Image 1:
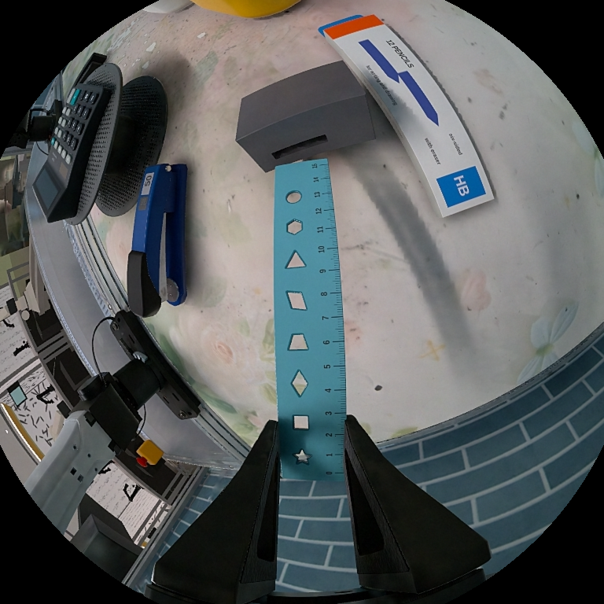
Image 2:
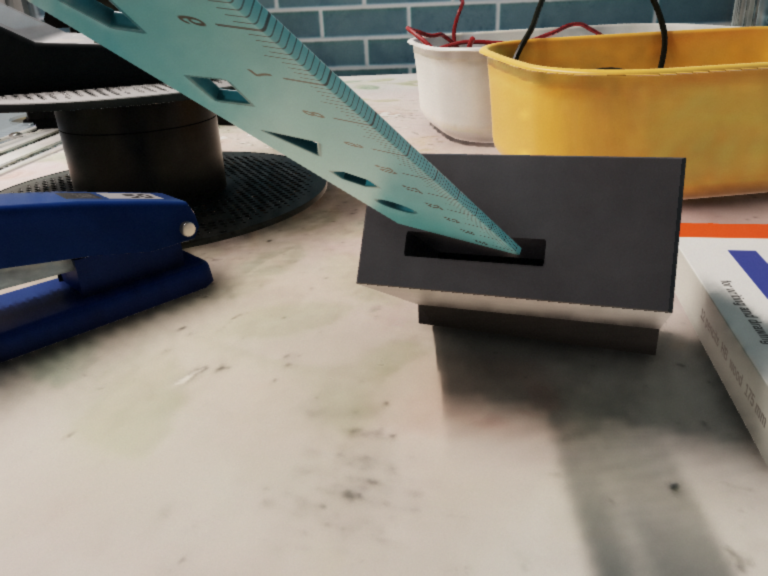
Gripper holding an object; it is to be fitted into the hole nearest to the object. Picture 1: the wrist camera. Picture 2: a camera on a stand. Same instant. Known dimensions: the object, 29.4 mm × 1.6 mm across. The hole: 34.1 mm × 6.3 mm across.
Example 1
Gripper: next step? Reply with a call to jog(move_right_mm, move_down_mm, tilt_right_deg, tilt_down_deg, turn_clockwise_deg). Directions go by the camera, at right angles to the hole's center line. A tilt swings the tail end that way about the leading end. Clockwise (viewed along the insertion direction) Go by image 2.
jog(0.2, 0.2, 3, 1, -11)
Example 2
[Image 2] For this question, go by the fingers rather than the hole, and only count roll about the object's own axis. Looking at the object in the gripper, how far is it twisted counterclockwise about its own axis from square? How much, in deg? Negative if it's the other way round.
11
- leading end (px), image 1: [301, 162]
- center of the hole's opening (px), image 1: [299, 146]
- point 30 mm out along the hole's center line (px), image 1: [304, 183]
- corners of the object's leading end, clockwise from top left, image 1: [275, 166], [327, 158], [327, 160], [275, 167]
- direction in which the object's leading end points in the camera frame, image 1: [-0.03, -0.98, 0.17]
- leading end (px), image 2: [457, 235]
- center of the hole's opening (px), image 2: [472, 247]
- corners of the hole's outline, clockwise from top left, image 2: [406, 231], [546, 239], [543, 266], [403, 255]
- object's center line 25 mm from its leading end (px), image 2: [417, 206]
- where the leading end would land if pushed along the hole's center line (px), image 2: [471, 247]
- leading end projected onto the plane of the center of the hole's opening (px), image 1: [298, 146]
